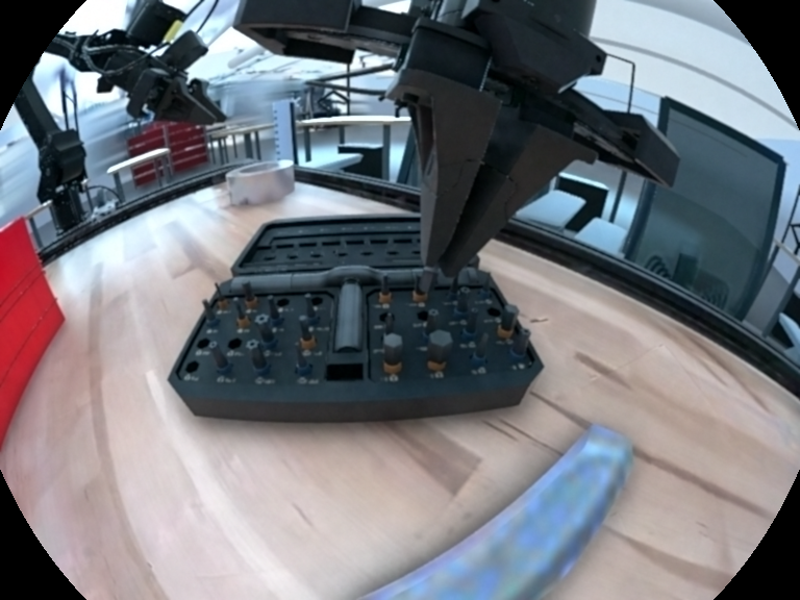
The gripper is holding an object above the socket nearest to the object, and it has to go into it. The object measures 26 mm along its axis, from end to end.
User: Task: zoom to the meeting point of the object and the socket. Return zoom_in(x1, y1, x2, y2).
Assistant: zoom_in(370, 250, 480, 360)
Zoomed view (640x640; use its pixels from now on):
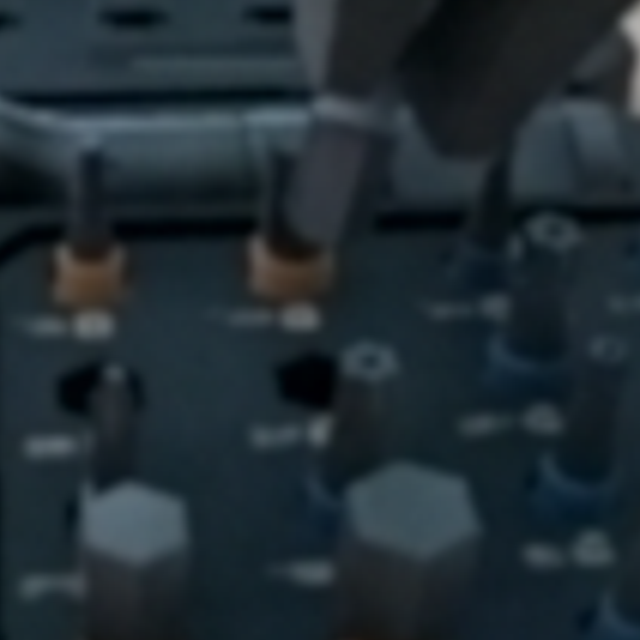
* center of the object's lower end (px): [323, 231]
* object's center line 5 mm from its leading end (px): [341, 172]
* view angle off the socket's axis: 51°
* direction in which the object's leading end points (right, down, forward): [-0.25, 0.90, 0.36]
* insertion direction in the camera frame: [-0.03, 0.80, 0.60]
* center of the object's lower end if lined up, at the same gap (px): [331, 245]
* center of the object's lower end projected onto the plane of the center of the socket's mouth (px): [310, 367]
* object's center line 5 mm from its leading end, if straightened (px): [328, 177]
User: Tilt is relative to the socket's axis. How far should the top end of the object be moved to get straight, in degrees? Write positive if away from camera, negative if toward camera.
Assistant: -16°
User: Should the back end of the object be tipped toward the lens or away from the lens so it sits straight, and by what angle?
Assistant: Toward the lens, 16°
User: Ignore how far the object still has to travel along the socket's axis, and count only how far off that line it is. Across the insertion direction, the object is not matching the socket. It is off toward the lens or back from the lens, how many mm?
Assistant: Back from the lens, 1.8 mm.
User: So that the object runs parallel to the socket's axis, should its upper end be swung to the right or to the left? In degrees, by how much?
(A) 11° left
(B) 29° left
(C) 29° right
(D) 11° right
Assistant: A
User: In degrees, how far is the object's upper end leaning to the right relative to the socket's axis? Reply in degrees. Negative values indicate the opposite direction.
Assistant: 11
